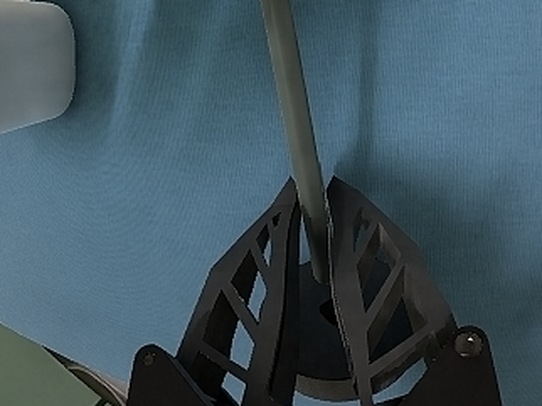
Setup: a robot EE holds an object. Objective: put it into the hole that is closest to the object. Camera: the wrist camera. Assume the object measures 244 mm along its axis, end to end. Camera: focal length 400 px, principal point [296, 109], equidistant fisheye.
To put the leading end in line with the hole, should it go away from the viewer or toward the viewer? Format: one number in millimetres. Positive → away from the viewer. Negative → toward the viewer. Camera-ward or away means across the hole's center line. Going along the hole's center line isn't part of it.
-3.8
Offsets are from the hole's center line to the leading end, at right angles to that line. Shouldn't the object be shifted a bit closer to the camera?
Yes
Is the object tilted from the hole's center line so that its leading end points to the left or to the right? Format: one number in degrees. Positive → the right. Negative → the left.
+1
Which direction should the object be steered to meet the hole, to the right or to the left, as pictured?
It should be steered to the right.
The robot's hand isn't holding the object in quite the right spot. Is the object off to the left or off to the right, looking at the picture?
It's off to the left.
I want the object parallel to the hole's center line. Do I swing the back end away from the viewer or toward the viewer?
toward
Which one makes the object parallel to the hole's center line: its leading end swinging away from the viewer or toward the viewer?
away
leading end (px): [326, 278]
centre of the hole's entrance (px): [338, 309]
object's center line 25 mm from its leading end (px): [316, 221]
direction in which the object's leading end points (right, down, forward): [0.17, 0.92, 0.35]
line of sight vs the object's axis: 45°
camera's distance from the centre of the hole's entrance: 14.7 cm
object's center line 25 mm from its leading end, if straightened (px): [317, 224]
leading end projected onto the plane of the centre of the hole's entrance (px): [330, 302]
